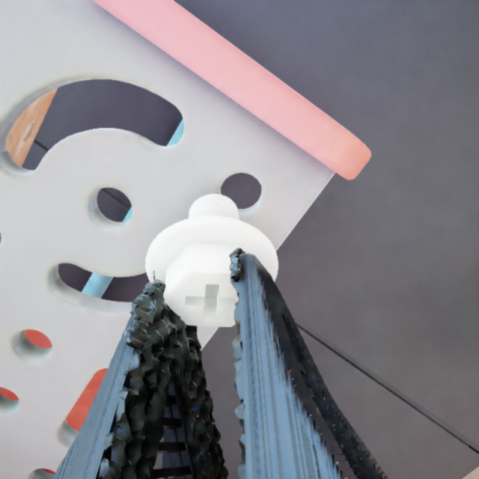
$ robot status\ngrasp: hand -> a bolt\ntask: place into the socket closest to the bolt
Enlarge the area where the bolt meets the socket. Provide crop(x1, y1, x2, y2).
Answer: crop(130, 110, 330, 310)
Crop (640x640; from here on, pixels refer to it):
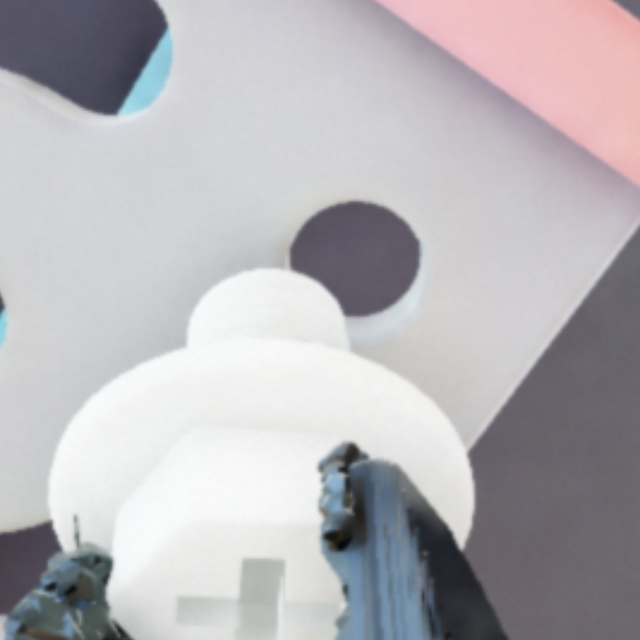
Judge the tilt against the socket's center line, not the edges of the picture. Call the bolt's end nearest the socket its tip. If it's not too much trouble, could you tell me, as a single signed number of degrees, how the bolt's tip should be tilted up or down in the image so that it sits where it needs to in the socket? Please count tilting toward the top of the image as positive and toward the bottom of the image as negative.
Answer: -22°
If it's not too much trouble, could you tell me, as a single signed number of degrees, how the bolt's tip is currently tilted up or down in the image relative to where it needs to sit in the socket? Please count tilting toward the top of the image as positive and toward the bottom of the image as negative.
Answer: +22°
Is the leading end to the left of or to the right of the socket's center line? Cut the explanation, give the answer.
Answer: left
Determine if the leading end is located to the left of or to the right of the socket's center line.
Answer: left
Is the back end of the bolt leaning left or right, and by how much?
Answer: Right, 2°
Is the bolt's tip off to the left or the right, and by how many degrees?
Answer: The left, 2°
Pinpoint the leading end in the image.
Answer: [271, 318]
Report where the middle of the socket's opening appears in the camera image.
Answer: [355, 272]
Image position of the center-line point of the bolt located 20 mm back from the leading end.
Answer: [266, 465]
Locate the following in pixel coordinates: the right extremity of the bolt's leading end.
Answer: [342, 316]
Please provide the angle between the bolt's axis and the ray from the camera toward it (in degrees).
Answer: 38
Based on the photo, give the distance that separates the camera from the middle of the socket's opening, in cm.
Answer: 13.4 cm
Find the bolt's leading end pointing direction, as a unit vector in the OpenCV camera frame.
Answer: [-0.03, -0.68, 0.74]
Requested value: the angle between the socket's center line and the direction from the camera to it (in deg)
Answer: 14
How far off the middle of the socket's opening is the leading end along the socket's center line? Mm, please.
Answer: Unclear from nearly end-on: roughly 6 to 20 mm. A side view would help.
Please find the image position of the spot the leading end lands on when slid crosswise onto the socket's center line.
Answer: [356, 317]
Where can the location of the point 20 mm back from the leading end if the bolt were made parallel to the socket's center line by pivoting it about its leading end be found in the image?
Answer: [254, 386]
